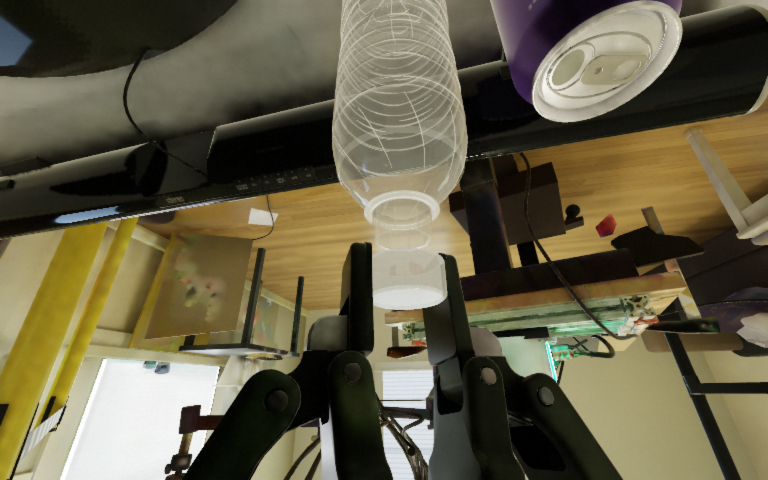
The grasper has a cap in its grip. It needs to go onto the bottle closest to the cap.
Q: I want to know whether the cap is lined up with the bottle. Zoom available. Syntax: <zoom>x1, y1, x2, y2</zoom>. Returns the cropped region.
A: <zoom>330, 180, 470, 320</zoom>
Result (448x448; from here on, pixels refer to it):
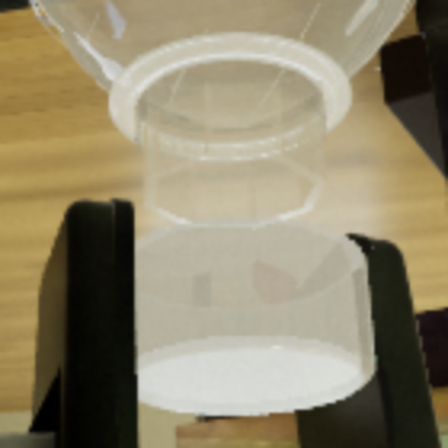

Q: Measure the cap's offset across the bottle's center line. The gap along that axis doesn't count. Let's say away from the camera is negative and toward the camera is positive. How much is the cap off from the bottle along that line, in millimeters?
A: +6.7 mm

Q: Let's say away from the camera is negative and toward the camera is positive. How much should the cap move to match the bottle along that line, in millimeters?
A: -6.7 mm

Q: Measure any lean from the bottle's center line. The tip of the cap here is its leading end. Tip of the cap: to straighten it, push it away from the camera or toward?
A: Toward

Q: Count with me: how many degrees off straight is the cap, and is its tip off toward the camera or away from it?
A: 2 degrees, away from the camera.

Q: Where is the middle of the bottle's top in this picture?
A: [232, 194]

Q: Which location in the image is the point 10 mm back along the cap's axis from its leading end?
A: [241, 354]

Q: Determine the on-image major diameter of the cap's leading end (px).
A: 255 px

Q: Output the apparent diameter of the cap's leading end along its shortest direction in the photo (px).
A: 97 px

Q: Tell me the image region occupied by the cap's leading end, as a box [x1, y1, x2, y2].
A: [111, 215, 366, 313]

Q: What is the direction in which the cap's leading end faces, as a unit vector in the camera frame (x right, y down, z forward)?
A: [-0.01, -0.89, 0.45]

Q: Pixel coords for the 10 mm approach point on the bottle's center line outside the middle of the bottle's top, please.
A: [235, 267]

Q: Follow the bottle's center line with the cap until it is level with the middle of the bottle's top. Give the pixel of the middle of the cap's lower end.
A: [233, 170]
